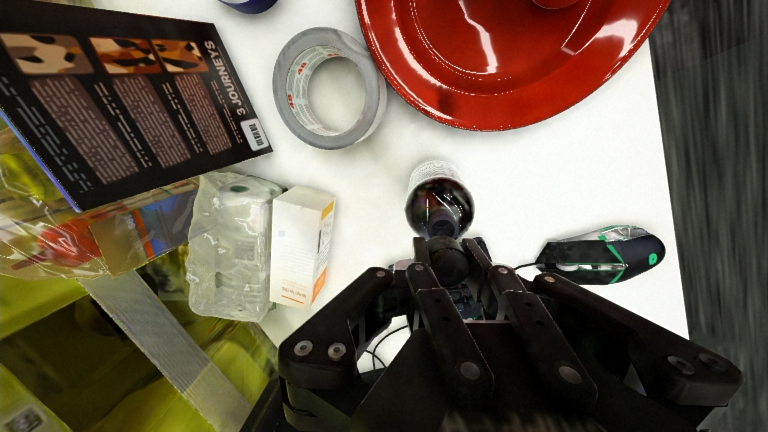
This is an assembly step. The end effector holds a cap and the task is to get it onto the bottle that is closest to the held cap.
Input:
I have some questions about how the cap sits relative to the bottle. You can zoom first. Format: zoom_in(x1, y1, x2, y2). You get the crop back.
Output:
zoom_in(390, 180, 490, 280)
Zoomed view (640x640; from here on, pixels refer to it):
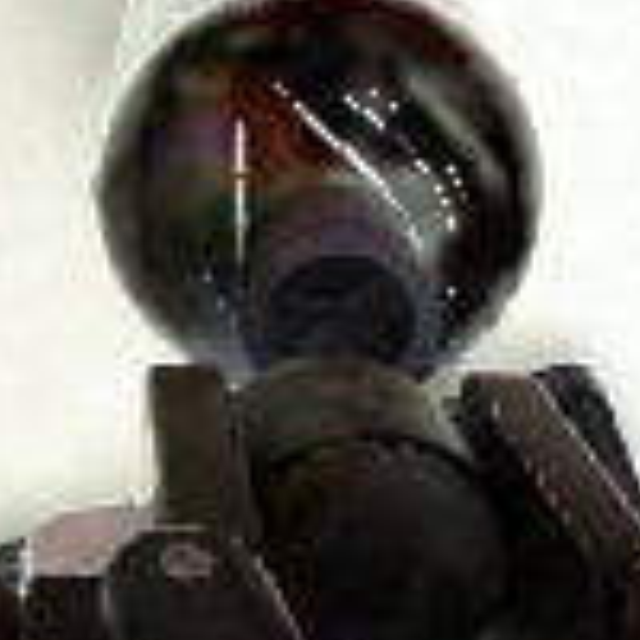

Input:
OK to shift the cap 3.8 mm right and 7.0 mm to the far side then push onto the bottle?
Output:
Not yet. That move goes the wrong way. Swing the cap's tail end 7° left and 5° to the far side, pivoting on its leading end. Move the cap 3.8 mm right and 7.0 mm to the near side. Then guide it straight on.
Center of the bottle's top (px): (338, 322)
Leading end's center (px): (324, 475)
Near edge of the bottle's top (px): (324, 230)
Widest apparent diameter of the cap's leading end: 268 px
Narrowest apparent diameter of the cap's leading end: 238 px
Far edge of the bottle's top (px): (351, 410)
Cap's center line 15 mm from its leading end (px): (354, 543)
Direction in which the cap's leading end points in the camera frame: [0.03, -0.27, 0.96]
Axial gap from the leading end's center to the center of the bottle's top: 20.6 mm
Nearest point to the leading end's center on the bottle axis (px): (354, 411)
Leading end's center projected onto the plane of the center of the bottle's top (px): (312, 381)
